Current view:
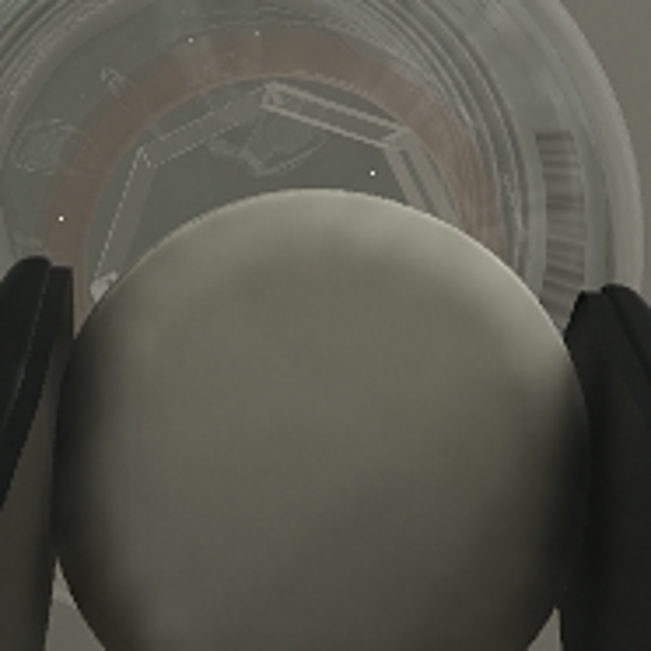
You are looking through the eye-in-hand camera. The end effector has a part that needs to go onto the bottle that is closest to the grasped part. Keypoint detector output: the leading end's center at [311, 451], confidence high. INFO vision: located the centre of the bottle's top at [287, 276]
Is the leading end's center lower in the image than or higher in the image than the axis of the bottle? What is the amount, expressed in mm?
Lower, 8.9 mm

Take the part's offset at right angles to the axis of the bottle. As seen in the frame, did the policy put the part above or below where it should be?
Below

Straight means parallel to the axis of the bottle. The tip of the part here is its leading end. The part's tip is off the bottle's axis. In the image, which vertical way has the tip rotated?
Down

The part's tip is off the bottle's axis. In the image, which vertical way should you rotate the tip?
Up

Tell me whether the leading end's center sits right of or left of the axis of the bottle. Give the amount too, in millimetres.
Right, 0.7 mm

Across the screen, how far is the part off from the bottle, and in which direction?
0.7 mm to the right

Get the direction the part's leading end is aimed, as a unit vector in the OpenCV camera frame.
[-0.11, 0.10, 0.99]

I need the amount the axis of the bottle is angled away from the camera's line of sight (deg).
5°

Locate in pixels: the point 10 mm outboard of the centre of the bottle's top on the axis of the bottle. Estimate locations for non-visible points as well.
[297, 286]

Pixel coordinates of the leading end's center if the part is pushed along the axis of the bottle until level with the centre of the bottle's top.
[298, 424]

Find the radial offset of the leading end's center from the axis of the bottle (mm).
8.9 mm
